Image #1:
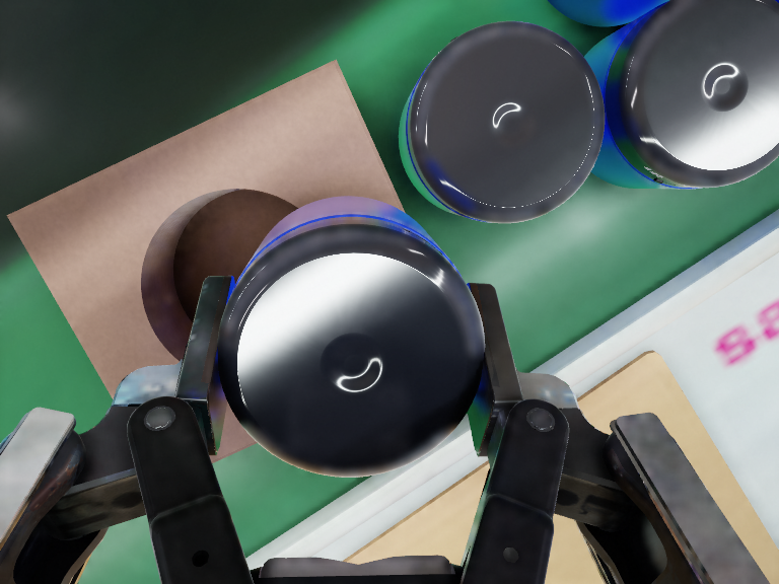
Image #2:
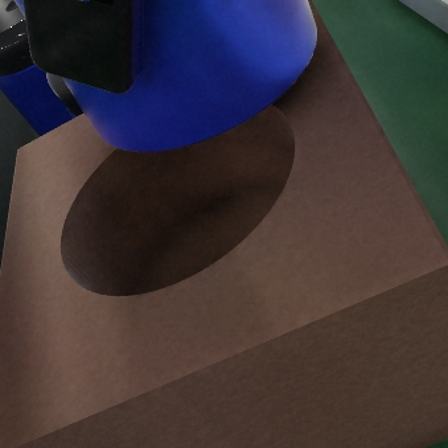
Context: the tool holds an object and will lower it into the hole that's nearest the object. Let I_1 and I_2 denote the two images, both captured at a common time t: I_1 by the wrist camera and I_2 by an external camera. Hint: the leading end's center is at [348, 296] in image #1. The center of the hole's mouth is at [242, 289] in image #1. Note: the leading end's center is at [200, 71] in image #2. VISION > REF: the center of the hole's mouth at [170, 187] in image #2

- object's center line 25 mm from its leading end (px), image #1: [350, 322]
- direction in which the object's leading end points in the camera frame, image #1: [-0.08, -0.26, 0.96]
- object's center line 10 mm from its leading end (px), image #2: [184, 37]
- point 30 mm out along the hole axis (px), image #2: [97, 86]
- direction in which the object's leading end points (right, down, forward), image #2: [0.38, 0.67, 0.64]
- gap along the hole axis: 6.8 mm
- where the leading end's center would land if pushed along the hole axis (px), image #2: [212, 92]
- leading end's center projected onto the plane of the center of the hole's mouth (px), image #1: [349, 292]
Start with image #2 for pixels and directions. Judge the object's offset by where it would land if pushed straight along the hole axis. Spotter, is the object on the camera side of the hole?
No
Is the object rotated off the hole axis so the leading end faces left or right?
left
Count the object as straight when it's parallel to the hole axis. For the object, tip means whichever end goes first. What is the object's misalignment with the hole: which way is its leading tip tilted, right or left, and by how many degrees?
Left, 5.5 degrees
